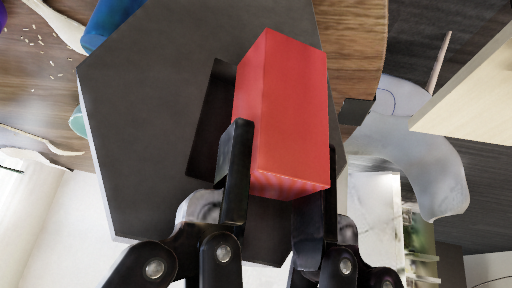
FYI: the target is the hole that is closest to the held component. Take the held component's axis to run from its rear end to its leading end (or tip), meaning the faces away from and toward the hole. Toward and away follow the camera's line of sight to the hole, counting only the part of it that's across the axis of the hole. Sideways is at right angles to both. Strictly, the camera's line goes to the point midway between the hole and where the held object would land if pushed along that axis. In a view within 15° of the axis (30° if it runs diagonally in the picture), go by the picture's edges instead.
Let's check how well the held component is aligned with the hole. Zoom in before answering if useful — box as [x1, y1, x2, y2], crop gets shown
[80, 0, 340, 260]
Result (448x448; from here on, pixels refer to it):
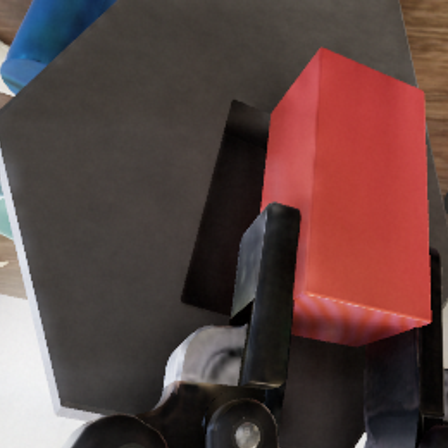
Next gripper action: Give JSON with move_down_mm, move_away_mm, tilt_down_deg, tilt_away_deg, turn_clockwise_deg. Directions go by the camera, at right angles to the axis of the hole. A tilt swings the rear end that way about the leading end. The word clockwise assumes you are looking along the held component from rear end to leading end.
{"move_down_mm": -11.4, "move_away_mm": -2.2, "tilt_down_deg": 0, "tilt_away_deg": -2, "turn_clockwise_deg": 5}
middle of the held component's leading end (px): (311, 225)
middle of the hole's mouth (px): (263, 211)
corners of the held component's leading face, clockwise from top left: (270, 113), (362, 146), (357, 348), (247, 327)
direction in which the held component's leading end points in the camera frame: [-0.45, 0.33, 0.83]
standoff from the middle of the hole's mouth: 9.3 mm
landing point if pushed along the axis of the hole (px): (297, 237)
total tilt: 2°
